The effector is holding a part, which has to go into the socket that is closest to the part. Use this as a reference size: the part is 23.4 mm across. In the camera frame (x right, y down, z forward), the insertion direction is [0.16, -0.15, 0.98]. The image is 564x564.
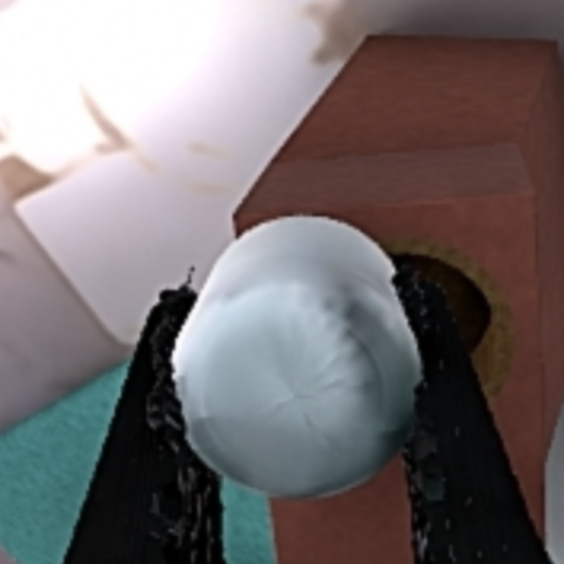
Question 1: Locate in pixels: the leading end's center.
[303, 316]

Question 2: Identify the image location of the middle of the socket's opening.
[402, 344]

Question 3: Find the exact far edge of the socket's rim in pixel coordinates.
[383, 427]

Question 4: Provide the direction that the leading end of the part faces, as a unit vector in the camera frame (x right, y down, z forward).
[0.07, -0.06, 1.00]

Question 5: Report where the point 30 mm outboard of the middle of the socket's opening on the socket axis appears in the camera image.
[392, 448]

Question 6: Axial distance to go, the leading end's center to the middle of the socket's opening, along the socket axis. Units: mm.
18.3 mm

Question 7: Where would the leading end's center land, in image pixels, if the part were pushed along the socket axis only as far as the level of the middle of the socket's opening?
[320, 267]

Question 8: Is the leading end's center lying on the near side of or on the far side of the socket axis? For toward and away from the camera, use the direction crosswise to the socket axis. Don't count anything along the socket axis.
near side

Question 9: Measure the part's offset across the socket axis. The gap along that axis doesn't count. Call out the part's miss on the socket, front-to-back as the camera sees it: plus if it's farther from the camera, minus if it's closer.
-8.5 mm

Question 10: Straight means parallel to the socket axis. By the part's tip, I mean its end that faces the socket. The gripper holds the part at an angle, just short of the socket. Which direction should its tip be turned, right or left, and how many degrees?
Right, 4 degrees

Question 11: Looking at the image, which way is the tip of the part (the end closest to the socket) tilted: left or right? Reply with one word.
left

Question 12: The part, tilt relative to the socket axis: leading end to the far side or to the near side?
far side

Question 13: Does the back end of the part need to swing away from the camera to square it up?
Yes
